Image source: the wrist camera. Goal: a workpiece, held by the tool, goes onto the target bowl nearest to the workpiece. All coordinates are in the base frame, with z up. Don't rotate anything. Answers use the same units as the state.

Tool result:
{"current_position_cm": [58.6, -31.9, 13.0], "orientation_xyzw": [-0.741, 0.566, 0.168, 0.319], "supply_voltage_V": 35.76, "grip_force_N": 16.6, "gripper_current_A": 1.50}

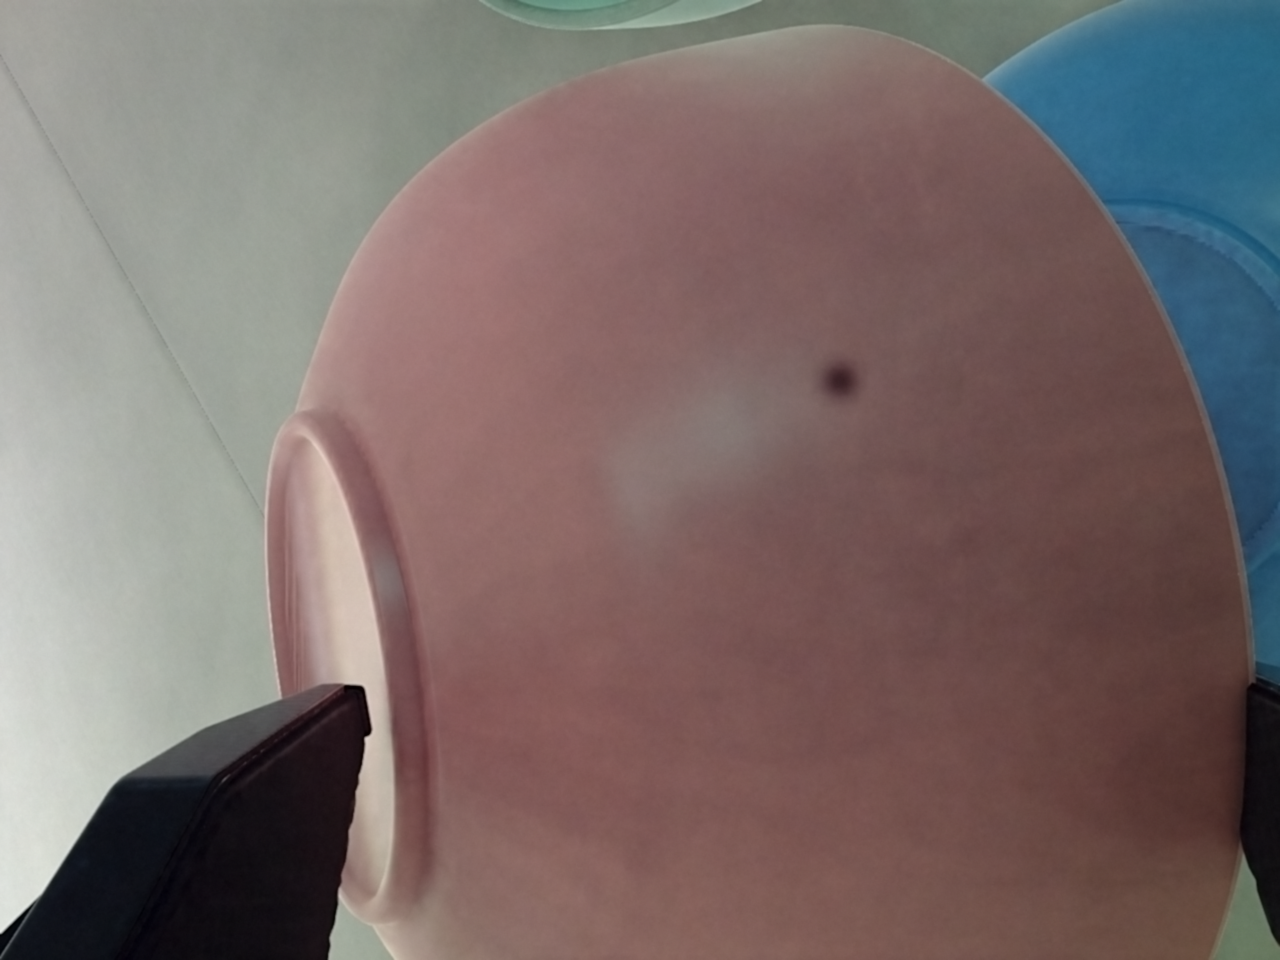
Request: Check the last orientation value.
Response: [-0.741, 0.566, 0.168, 0.319]
